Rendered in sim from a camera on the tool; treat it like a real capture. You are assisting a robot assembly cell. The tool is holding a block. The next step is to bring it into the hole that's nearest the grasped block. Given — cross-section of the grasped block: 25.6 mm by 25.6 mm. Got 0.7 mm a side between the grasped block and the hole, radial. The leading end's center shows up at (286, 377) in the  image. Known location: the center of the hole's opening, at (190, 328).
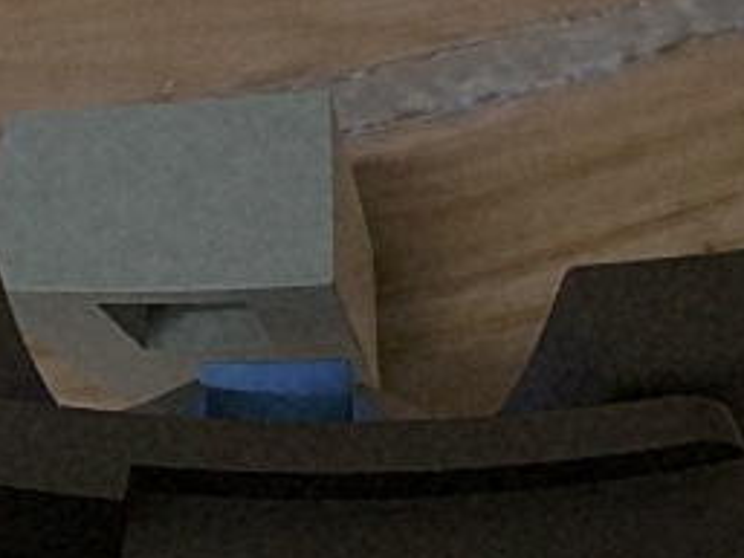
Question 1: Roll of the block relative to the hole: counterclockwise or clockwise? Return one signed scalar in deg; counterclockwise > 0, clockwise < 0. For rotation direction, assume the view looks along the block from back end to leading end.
-1
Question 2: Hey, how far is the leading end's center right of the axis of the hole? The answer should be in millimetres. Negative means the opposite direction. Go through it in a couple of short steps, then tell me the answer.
Leading end at (286, 377), hole at (190, 328)
Gap along the axis ≈ 9.3 mm
Pushed straight in, it lands at (287, 331)
Its miss has a component of 97.1 px right
Scale that way ≈ 5.42 px/mm
Offset = 97.1 / 5.42 = 17.9 mm
Answer: 17.9
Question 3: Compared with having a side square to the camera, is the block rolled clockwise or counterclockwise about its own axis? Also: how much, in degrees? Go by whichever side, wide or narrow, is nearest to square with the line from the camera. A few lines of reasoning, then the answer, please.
Across its leading end, its midline runs from (217, 378) to (357, 374)
Square to the camera, that would run from (215, 375) to (357, 377)
So it's rolled about 9° counterclockwise
Answer: 9° counterclockwise
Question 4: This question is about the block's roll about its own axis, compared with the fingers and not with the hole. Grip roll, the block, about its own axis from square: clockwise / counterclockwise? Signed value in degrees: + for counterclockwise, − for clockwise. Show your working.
Across its leading end, its midline runs from (217, 378) to (357, 374)
Square in the fingers, that would run from (215, 375) to (357, 377)
So it's rolled about 10° counterclockwise
Answer: 10
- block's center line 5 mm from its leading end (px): (285, 403)
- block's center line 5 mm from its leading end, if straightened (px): (286, 403)
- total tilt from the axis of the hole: 2°
